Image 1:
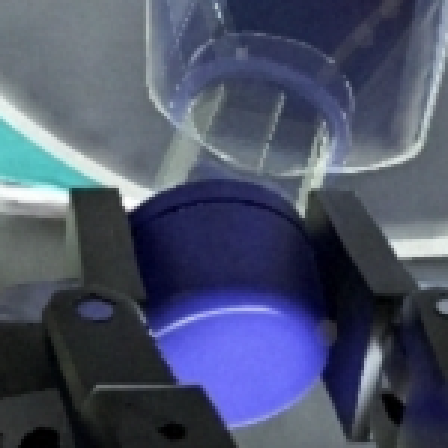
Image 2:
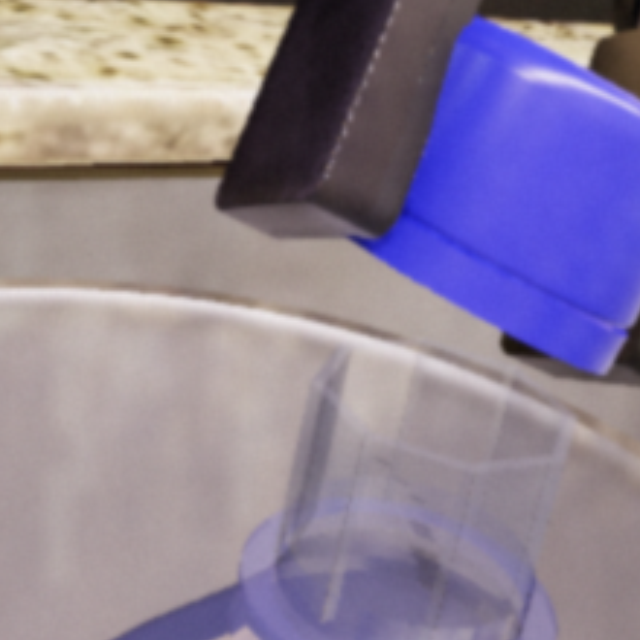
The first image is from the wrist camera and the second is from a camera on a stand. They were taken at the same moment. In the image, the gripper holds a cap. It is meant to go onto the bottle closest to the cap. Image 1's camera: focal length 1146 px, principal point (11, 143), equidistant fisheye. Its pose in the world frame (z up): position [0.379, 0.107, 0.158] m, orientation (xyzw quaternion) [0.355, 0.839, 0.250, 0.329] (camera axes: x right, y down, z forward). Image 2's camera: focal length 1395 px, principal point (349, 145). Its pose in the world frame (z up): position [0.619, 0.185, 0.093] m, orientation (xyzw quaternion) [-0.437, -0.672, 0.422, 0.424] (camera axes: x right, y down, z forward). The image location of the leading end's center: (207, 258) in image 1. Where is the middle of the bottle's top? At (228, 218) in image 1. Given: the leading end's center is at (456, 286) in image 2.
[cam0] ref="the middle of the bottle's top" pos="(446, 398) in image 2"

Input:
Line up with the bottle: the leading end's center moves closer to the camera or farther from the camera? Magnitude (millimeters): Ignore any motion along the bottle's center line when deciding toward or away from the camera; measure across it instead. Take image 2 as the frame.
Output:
closer, 1 mm
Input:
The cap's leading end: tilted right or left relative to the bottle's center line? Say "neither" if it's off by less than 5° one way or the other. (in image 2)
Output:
left
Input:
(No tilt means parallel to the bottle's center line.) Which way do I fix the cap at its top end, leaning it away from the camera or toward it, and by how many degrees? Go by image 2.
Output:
Toward the camera, 16°
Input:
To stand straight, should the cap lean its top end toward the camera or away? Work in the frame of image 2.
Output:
toward
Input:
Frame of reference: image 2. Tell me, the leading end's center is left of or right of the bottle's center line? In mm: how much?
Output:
left, 2 mm
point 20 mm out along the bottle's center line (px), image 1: (194, 312)
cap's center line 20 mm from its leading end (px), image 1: (223, 358)
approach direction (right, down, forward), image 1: [0.37, -0.65, 0.66]
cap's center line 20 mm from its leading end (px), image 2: (561, 100)
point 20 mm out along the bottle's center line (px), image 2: (494, 203)
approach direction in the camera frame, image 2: [-0.20, 0.94, 0.28]
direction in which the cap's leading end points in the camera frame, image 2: [-0.49, 0.87, 0.03]
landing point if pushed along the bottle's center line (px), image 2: (431, 388)
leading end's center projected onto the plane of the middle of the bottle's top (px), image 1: (225, 209)
